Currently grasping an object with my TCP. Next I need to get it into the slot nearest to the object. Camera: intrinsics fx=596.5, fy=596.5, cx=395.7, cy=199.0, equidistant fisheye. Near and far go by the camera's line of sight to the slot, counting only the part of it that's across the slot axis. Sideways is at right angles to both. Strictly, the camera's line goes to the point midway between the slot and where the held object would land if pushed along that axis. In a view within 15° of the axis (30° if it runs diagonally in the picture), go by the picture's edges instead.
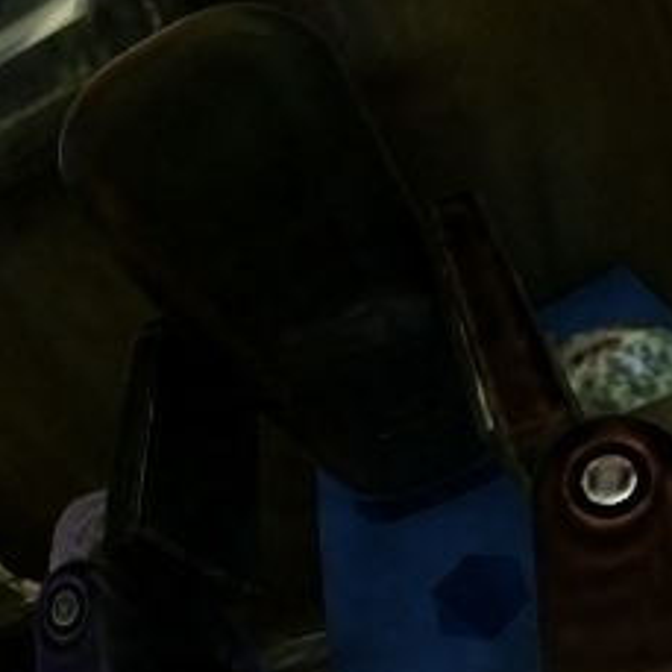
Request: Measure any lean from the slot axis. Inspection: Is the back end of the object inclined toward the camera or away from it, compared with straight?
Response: The back end is inclined 12° toward the camera.
